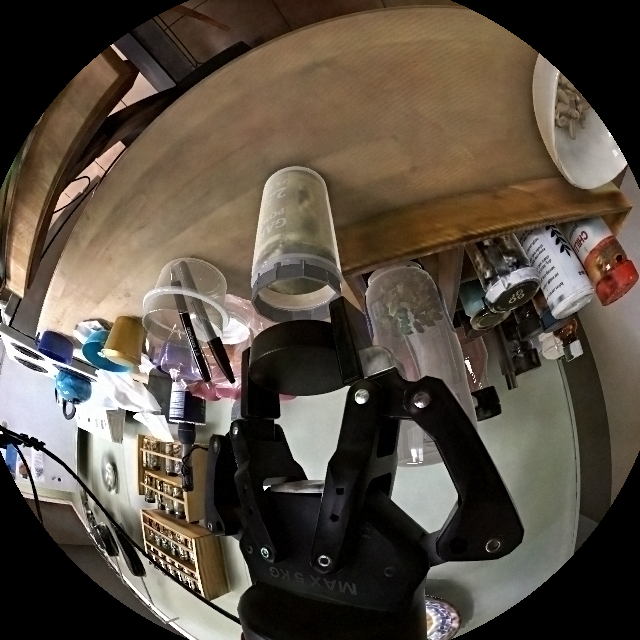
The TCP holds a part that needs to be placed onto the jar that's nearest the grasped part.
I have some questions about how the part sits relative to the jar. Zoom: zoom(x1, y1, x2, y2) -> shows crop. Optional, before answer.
zoom(240, 240, 400, 400)
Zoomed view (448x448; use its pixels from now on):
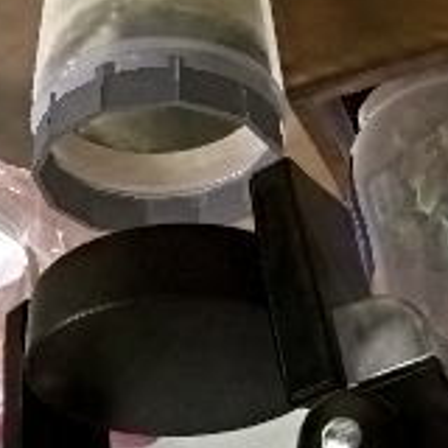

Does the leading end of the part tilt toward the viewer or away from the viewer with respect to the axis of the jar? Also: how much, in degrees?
11° away

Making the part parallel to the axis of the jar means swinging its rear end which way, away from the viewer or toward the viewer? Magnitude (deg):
11° away

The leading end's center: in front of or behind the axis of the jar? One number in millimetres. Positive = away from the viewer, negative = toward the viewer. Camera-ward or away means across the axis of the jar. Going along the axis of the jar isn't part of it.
+7.2
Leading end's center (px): [179, 314]
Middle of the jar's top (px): [159, 181]
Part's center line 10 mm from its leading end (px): [180, 365]
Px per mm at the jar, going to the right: 5.5
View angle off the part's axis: 59°

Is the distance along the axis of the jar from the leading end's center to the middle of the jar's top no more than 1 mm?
No
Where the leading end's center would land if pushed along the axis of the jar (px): [173, 200]
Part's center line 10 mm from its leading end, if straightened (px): [182, 369]
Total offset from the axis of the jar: 7.6 mm
